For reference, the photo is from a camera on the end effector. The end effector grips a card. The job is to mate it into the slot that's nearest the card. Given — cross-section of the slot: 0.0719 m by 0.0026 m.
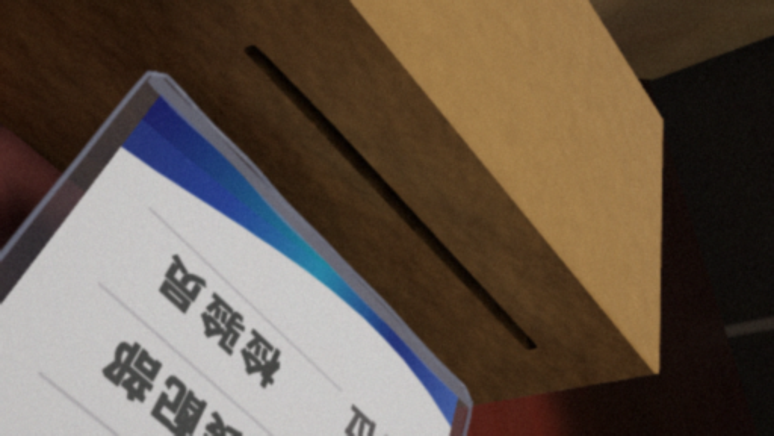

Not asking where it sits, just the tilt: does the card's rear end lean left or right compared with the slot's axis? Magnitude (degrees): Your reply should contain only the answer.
left, 4°

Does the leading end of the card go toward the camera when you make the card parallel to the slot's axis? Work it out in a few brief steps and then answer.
If it were straight, the card would be seen about 54° from end-on
It's seen about 46° from end-on
Its rear end leans 54 - 46 = 8° toward the camera, so its leading end points away from the camera
Answer: yes

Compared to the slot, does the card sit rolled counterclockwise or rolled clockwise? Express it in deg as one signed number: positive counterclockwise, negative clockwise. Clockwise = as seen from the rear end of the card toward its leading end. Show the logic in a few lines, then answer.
Across its leading end, its midline runs from [160, 68] to [469, 390]
Matched to the slot, that would run from [175, 59] to [453, 394]
So it's rolled about 5° counterclockwise
Answer: +5

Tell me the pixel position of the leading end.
[330, 246]

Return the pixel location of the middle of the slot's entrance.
[411, 219]

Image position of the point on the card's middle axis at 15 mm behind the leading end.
[298, 322]

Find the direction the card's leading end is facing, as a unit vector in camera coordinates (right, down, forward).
[0.24, -0.64, 0.73]

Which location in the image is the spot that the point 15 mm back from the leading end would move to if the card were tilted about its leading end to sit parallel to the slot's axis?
[304, 333]

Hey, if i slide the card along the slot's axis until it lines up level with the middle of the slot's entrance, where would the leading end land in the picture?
[342, 208]
